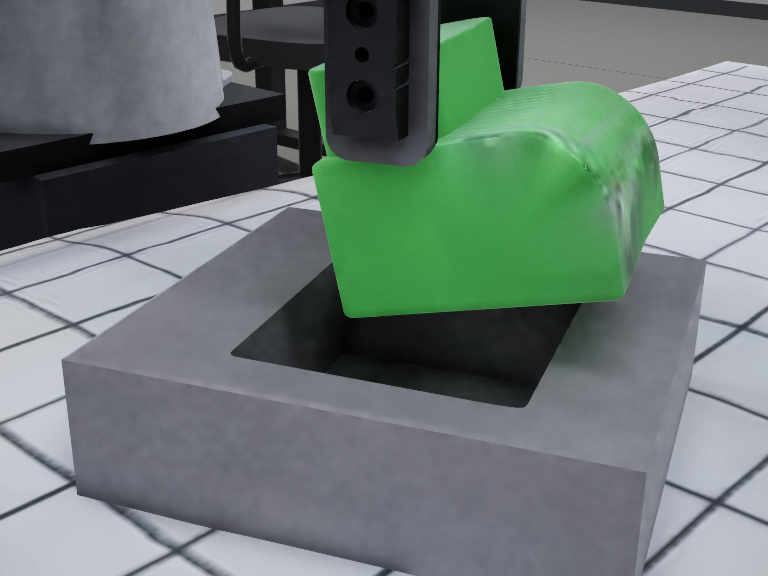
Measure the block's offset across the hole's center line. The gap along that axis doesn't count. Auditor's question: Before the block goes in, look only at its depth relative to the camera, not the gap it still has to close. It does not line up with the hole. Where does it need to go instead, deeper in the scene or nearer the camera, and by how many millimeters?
Nearer the camera, 8.7 mm
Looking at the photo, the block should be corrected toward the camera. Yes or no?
Yes
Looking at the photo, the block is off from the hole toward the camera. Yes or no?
No
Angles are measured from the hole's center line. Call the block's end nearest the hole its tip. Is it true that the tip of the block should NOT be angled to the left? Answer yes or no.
no
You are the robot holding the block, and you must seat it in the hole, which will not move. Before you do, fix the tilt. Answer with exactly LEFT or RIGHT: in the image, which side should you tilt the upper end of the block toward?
RIGHT
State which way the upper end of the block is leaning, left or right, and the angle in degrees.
Left, 13 degrees
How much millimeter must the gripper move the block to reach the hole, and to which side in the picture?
21.4 mm to the left
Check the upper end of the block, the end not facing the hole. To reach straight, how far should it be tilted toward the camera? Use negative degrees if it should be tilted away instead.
4°
